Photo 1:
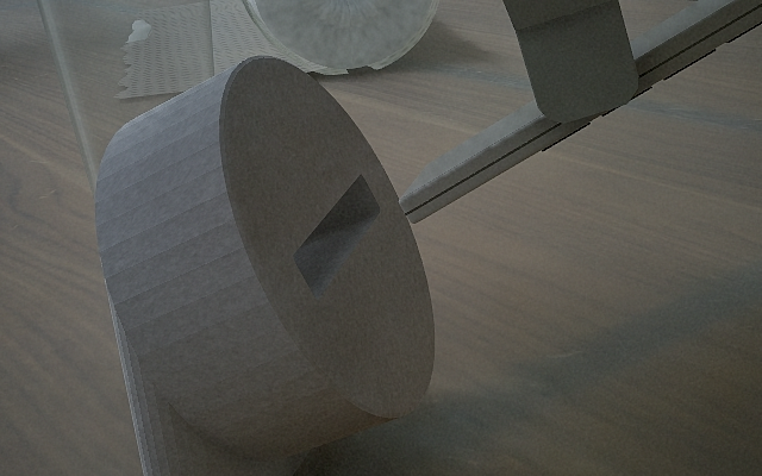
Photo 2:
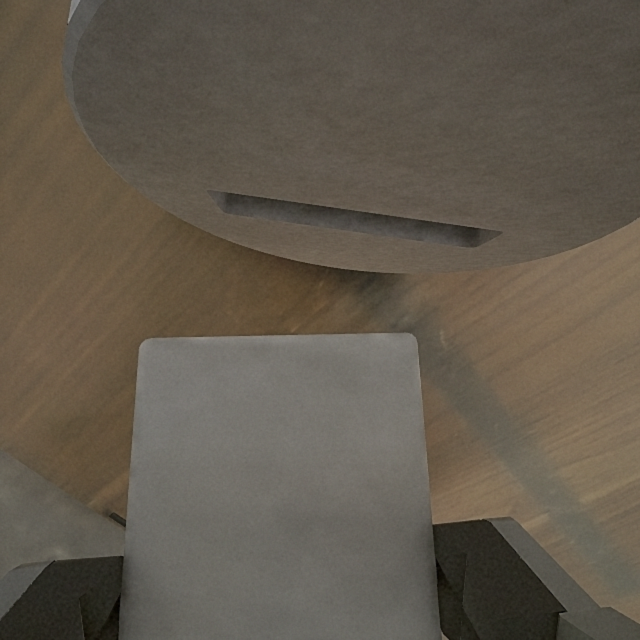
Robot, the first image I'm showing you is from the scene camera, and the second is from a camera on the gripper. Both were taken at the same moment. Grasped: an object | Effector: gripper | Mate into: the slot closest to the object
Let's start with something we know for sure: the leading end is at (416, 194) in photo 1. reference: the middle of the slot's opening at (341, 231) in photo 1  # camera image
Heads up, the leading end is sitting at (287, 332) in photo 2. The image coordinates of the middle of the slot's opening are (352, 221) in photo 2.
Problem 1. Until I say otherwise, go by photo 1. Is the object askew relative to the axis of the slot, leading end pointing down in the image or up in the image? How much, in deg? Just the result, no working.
6° down

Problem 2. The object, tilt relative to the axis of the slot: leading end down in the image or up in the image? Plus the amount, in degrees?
6° down

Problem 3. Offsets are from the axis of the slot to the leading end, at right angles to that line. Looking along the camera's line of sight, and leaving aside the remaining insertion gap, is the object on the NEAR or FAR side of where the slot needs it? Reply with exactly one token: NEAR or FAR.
NEAR

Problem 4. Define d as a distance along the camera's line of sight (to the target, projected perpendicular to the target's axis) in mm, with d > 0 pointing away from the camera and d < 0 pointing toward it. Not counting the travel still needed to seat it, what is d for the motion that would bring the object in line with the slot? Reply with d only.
10.1

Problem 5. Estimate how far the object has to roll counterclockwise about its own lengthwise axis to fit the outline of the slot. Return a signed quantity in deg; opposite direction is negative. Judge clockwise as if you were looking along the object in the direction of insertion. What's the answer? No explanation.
+6

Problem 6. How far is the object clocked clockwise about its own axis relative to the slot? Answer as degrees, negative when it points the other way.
+6

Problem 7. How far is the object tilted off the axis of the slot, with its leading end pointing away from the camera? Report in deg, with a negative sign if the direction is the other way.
-7

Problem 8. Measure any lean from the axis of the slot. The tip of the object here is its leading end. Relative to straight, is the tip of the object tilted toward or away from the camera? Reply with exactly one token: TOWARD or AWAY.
TOWARD

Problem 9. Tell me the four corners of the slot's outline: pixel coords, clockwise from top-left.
(361, 172), (381, 210), (317, 301), (291, 256)

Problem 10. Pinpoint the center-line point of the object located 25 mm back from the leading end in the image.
(515, 136)

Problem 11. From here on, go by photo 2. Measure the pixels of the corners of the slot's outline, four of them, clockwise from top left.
(204, 189), (506, 232), (474, 248), (223, 213)

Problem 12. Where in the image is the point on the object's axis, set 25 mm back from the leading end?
(286, 467)

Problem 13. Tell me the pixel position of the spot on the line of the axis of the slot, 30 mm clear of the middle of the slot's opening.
(332, 364)

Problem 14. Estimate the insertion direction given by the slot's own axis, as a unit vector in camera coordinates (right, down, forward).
[0.14, -0.99, 0.04]

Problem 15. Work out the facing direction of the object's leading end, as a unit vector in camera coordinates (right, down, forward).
[-0.01, -0.99, 0.12]

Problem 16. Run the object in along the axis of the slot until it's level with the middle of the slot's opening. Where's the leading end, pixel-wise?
(305, 209)

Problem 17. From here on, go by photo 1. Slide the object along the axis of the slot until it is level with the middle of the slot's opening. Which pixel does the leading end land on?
(323, 235)

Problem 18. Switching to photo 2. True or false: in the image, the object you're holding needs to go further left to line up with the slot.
False

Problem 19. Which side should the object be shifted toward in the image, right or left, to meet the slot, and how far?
Right, 9.8 mm
